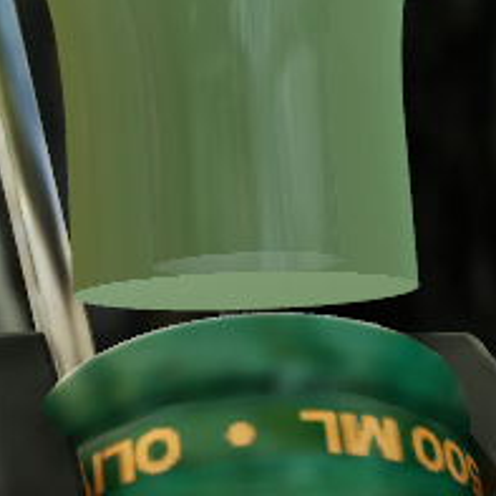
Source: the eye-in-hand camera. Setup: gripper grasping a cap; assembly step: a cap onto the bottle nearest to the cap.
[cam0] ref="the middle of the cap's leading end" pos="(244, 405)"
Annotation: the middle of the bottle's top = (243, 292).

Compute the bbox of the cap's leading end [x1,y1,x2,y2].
[33, 303, 460, 492]
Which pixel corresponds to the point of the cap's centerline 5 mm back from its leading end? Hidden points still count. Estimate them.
(253, 469)
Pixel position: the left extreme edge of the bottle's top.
(71, 297)
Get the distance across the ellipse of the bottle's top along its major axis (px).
346 px
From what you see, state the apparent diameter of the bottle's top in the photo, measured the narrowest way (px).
37 px
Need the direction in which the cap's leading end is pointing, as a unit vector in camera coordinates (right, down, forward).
[-0.01, -0.79, 0.62]
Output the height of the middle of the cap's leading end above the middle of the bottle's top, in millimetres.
8.2 mm
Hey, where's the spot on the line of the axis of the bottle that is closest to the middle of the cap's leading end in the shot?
(250, 404)
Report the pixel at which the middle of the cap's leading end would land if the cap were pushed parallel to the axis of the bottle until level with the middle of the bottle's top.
(237, 293)
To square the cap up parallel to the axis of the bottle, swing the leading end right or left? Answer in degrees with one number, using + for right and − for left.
4
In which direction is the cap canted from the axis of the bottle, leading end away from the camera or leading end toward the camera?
away
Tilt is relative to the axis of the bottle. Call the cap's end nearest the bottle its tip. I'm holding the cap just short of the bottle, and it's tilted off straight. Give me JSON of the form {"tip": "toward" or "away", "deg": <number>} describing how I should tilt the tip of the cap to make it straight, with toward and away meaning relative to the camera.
{"tip": "toward", "deg": 22}
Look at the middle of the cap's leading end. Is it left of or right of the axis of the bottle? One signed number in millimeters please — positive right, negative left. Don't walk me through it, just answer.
-0.4
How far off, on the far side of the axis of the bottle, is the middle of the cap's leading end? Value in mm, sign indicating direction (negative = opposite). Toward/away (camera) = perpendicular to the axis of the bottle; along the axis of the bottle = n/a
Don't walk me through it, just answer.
0.7
